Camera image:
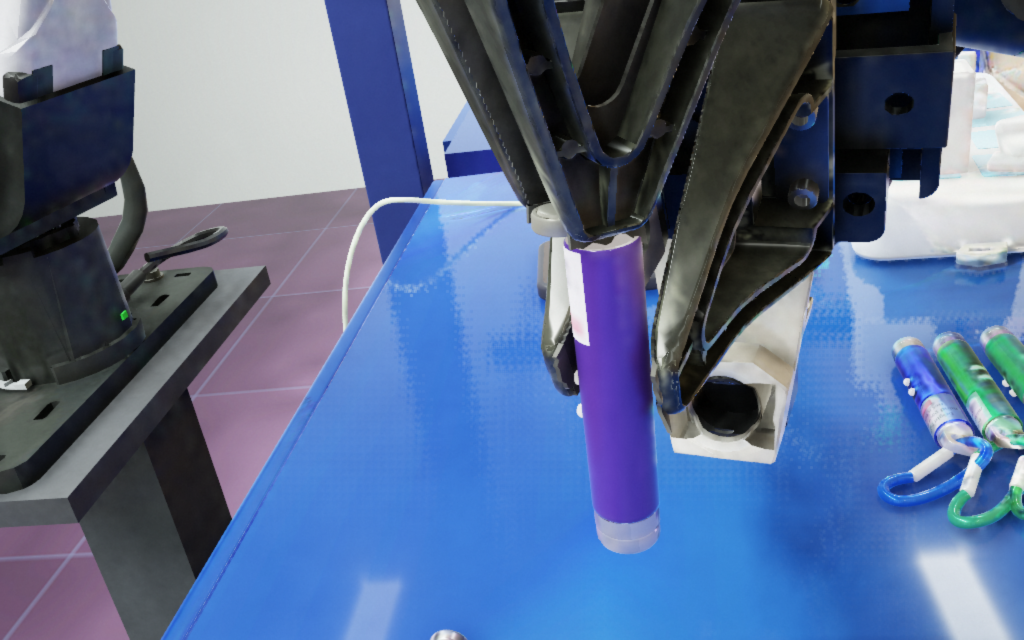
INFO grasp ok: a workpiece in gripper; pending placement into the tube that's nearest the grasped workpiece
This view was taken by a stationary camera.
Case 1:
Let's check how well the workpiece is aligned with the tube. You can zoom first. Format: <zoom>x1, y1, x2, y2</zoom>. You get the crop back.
<zoom>420, 90, 670, 340</zoom>
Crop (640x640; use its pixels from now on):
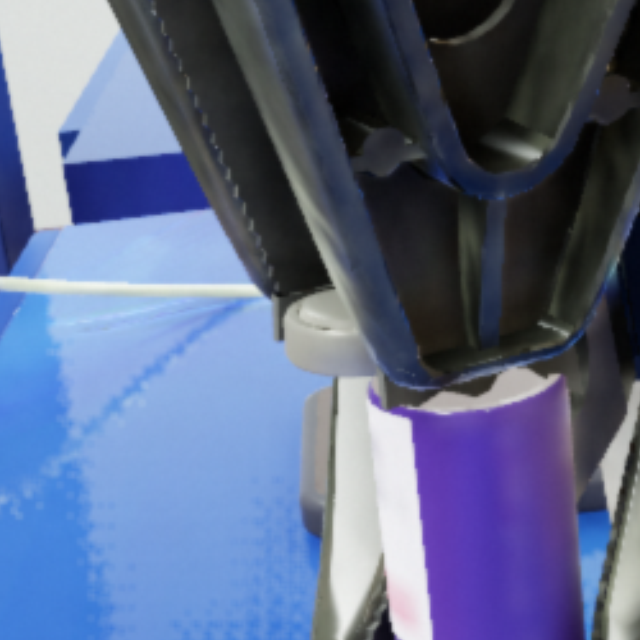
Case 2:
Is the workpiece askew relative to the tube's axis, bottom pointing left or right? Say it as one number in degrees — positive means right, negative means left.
-5
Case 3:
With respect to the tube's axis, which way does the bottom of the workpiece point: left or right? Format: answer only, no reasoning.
left
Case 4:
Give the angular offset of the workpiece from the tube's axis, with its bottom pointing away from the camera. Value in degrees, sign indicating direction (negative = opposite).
0
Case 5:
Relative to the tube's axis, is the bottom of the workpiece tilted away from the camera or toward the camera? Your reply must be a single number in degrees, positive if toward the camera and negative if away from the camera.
0
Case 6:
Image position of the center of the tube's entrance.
(466, 376)
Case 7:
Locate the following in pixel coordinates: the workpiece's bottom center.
(354, 354)
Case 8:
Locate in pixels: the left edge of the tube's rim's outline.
(382, 386)
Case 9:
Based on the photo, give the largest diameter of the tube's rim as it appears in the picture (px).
170 px
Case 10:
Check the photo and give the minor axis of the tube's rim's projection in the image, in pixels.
60 px
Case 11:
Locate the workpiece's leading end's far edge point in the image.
(352, 330)
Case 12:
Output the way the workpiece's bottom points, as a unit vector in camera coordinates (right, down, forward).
[0.05, 0.90, 0.44]
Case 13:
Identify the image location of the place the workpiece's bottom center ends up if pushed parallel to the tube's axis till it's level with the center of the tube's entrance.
(358, 388)
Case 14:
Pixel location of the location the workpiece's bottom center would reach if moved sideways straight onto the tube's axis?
(462, 341)
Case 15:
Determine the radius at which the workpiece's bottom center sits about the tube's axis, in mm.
6.9 mm
